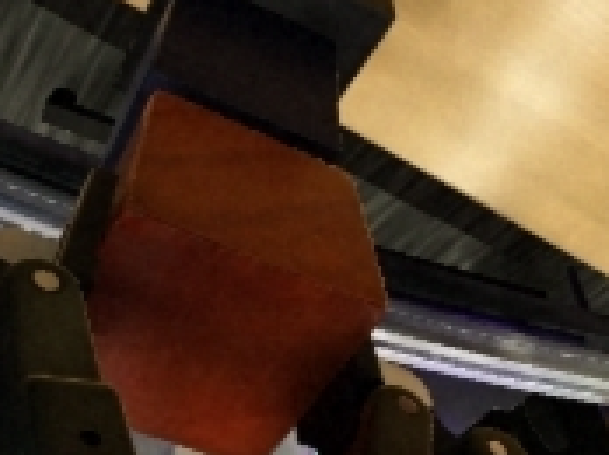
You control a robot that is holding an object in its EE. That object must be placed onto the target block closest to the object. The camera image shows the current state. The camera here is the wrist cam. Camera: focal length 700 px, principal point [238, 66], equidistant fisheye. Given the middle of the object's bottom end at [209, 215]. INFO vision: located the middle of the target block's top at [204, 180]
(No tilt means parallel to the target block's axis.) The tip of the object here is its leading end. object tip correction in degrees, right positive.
3.6
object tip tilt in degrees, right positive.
-3.6
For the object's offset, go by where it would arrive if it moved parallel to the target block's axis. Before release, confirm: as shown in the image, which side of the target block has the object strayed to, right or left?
Right
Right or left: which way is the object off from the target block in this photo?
It's off to the right.
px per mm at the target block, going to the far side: 2.9
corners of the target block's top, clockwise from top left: [149, 68], [341, 153], [249, 268], [84, 202]
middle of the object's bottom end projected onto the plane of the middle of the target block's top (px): [214, 185]
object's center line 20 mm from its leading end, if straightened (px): [197, 280]
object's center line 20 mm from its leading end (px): [206, 265]
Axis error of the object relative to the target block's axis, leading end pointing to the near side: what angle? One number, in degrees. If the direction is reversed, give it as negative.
-14.2
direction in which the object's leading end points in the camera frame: [-0.01, -0.34, 0.94]
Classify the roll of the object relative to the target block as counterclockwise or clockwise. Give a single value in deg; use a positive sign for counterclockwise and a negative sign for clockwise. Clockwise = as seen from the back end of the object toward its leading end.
-0.1
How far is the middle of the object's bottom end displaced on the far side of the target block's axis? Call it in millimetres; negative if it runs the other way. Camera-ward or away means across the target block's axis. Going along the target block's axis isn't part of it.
+0.8
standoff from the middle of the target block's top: 10.6 mm
